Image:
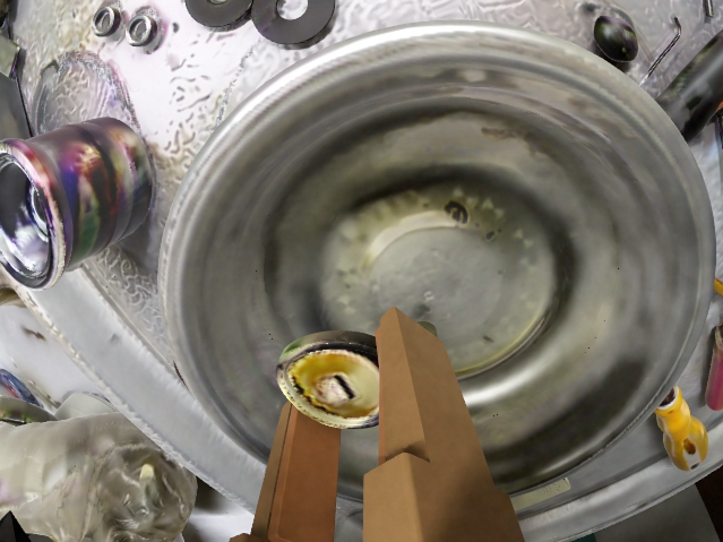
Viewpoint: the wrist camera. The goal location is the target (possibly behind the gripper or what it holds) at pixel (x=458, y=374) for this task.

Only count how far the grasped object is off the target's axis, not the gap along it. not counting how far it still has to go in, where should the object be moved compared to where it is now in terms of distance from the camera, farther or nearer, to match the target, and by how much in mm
farther, 3.9 mm
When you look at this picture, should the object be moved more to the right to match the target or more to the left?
right
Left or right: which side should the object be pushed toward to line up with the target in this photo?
right
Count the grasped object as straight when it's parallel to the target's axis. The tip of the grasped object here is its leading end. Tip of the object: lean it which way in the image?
Right
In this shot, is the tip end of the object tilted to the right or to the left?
It's tilted to the left.
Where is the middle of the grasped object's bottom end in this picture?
(342,376)
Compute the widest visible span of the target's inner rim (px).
513
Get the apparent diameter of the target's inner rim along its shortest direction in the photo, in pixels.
427
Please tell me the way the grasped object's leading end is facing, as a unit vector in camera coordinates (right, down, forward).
[0.01, -0.47, 0.88]
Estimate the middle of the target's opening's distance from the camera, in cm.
8.6 cm
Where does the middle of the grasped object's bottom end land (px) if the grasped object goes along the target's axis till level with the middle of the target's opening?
(344,364)
